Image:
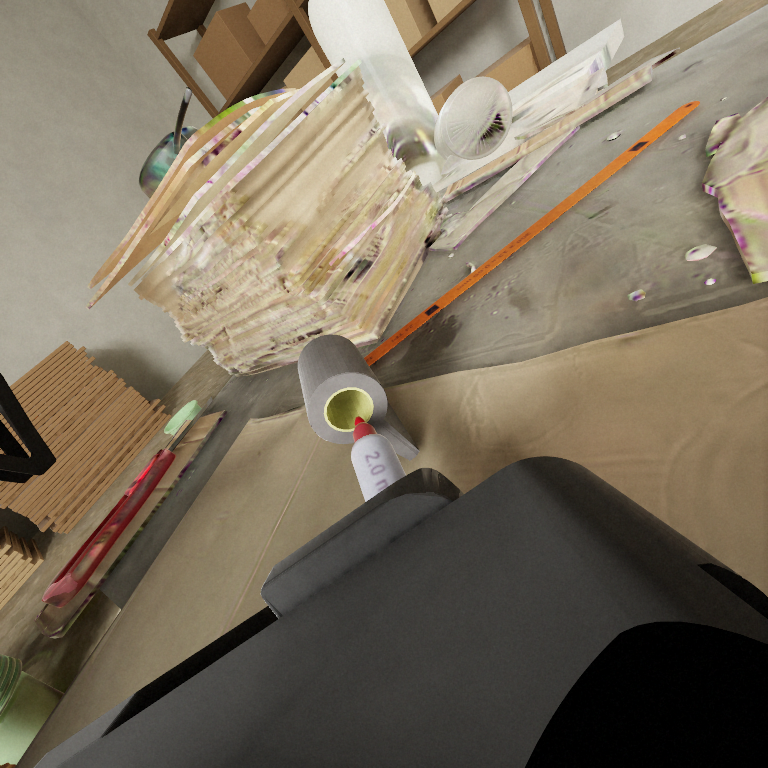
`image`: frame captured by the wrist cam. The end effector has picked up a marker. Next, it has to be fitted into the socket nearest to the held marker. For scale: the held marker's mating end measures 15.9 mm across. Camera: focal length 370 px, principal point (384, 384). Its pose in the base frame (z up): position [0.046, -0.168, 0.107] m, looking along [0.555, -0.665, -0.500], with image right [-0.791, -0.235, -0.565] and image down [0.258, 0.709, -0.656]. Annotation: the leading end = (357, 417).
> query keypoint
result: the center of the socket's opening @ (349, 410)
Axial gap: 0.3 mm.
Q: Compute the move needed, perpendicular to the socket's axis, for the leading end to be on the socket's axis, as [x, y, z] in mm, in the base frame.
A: [0.3, 0.2, 5.2]

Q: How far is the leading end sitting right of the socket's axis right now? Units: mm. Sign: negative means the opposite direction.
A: 2.0

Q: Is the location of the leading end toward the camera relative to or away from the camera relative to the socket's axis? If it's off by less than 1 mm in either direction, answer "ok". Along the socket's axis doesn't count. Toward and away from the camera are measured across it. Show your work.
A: Leading end at (357, 417), socket at (349, 410)
Gap along the axis ≈ 0.3 mm
Pushed straight in, it lands at (357, 417)
Its miss has a component of 10.1 px away from the camera
Scale that way ≈ 2.07 px/mm
Offset = 10.1 / 2.07 = 4.9 mm
Final answer: away

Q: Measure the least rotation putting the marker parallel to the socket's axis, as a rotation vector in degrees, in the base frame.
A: [9, 7, 5]

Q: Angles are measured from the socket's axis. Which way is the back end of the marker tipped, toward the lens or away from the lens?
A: Away from the lens

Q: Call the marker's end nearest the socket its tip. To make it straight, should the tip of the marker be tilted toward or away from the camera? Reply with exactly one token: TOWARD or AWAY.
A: AWAY

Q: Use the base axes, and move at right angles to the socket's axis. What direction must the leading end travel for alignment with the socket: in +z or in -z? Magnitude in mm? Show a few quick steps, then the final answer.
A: Move right ≈ -2.0 mm, along [-0.76, -0.57, -0.31]
Move away from the camera ≈ -4.9 mm, along [0.25, 0.18, -0.95]
z: -2.0 × -0.31 + -4.9 × -0.95 = 5.3 mm
Final answer: +z, 5.3 mm

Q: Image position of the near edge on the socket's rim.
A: (341, 391)

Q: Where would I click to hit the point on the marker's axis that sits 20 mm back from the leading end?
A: (371, 453)

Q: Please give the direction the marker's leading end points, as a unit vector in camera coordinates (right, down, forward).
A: [-0.32, -0.59, 0.74]

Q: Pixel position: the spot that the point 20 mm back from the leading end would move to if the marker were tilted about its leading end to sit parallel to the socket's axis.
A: (369, 444)

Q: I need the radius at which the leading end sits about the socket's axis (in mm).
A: 5.2 mm
